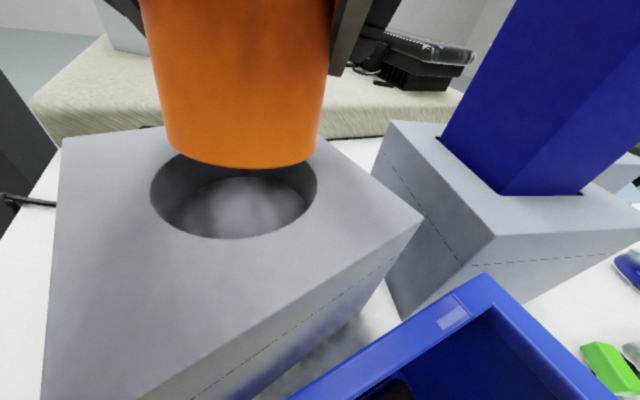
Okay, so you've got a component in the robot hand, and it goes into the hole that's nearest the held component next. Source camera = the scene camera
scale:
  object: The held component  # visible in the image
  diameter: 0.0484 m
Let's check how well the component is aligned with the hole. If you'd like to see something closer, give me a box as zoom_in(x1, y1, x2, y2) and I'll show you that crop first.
zoom_in(20, 0, 400, 380)
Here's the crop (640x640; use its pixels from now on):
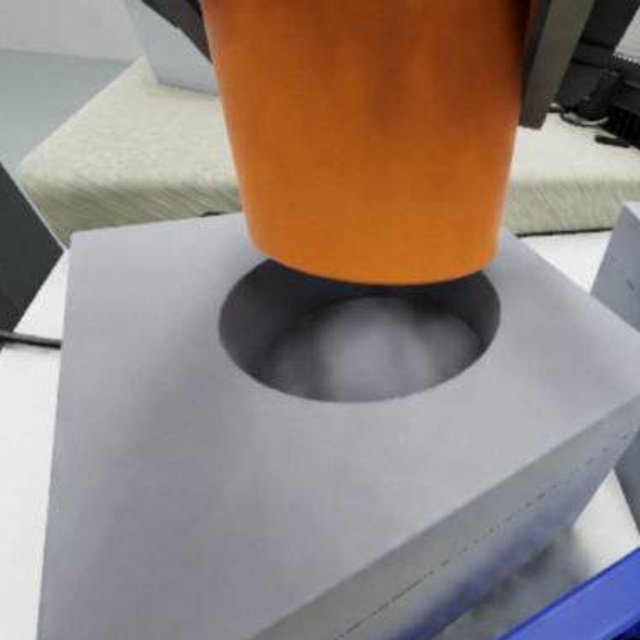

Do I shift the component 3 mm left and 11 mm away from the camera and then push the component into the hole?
No. That move goes the wrong way. Swing the component's top 3° left and 9° toward the camera, pivoting on its lower end. Shift the component 3 mm left and 11 mm toward the camera. Then slide it straight in.

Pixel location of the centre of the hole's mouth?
(373, 298)

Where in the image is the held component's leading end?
(384, 234)

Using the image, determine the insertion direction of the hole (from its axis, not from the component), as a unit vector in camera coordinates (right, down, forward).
[-0.15, 0.73, 0.67]

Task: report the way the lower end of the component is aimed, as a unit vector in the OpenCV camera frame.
[-0.16, 0.83, 0.54]

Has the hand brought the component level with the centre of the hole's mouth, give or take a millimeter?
No

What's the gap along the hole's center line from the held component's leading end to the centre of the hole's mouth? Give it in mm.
8 mm

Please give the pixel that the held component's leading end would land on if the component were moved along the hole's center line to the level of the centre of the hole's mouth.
(387, 267)
